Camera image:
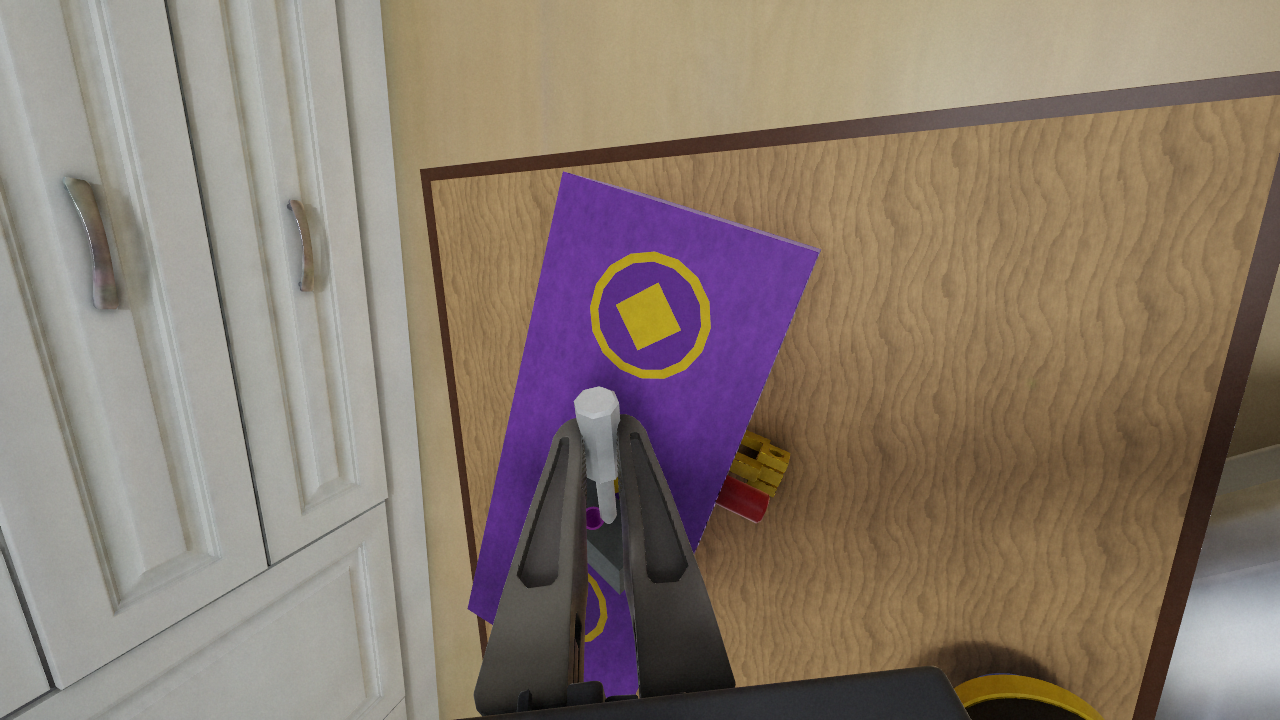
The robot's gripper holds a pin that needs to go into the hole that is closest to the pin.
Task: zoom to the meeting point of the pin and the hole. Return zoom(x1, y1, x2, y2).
zoom(560, 460, 690, 590)
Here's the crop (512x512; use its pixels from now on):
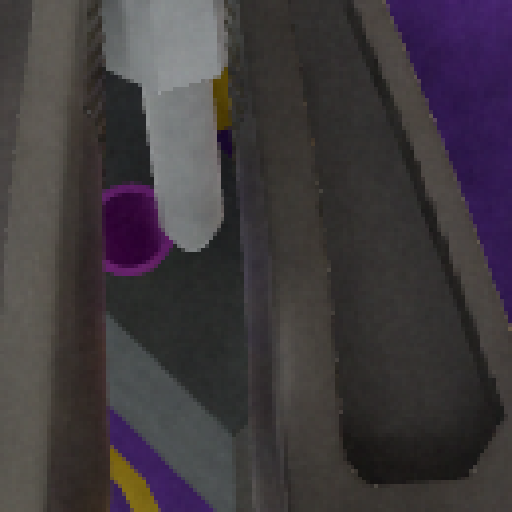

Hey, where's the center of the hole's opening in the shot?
(129, 229)

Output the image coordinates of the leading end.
(193, 237)

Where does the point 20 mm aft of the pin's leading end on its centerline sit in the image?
(179, 112)

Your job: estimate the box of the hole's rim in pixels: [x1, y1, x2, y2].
[91, 192, 167, 266]

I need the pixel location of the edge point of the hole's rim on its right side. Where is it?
(167, 223)

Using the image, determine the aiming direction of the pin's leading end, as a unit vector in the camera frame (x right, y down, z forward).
[0.02, 0.76, 0.65]

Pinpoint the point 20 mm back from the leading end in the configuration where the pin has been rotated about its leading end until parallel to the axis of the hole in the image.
(187, 155)

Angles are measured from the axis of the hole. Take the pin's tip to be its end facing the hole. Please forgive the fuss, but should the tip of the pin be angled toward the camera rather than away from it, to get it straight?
No

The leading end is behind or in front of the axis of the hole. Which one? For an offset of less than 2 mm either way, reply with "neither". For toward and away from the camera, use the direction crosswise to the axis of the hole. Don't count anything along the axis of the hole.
In front

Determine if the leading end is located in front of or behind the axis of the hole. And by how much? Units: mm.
6.4 mm in front
